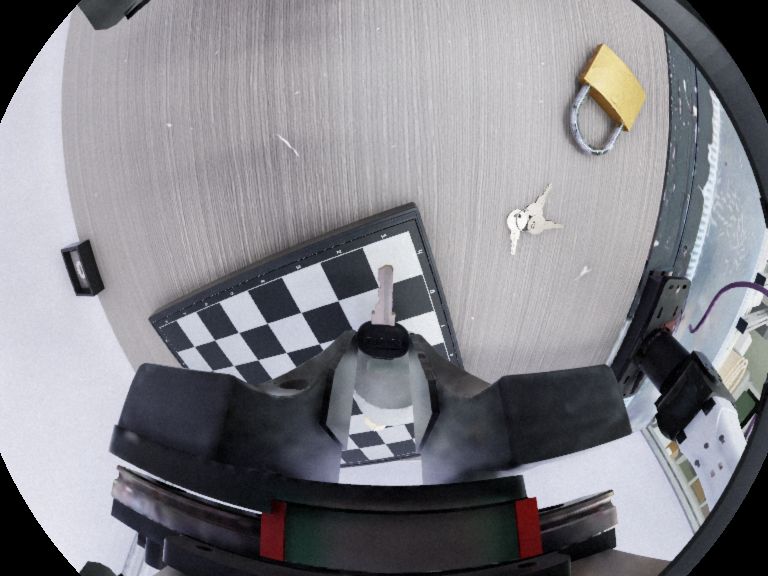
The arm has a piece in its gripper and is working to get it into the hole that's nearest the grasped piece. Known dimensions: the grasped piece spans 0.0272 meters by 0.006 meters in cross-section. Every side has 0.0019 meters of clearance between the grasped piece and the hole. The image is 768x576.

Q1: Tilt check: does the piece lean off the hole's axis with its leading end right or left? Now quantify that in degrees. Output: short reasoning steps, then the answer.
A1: Leading end at (382, 355)
50 mm back along its center line: (383, 291)
If it were straight, that would be at (382, 303)
The difference has a component of 1.1 px right
At about 2.46 px/mm, that's 1.1 / 2.46 = 0.4 mm
Its back end leans asin(0.4 / 50) = 0° that way
Final answer: 0 degrees
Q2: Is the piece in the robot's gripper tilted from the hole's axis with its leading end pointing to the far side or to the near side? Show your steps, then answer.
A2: Leading end at (382, 355)
50 mm back along its center line: (383, 291)
If it were straight, that would be at (382, 303)
The difference has a component of 12.5 px to the far side
At about 1.98 px/mm, that's 12.5 / 1.98 = 6.3 mm
Its back end leans asin(6.3 / 50) = 7° that way, so its leading end points to the near side
Final answer: Near side
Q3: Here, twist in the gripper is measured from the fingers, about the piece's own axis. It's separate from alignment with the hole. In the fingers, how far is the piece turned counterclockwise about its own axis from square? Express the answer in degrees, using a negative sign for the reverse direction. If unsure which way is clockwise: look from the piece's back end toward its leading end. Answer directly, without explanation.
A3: -5
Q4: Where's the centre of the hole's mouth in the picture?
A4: (392, 366)
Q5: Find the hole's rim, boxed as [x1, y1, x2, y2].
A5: [366, 358, 418, 373]
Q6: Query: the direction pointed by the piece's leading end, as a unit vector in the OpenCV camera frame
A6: [-0.01, 0.71, 0.70]
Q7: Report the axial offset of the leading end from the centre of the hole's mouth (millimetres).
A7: 14.4
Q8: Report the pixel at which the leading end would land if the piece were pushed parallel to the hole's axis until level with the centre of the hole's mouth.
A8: (383, 365)
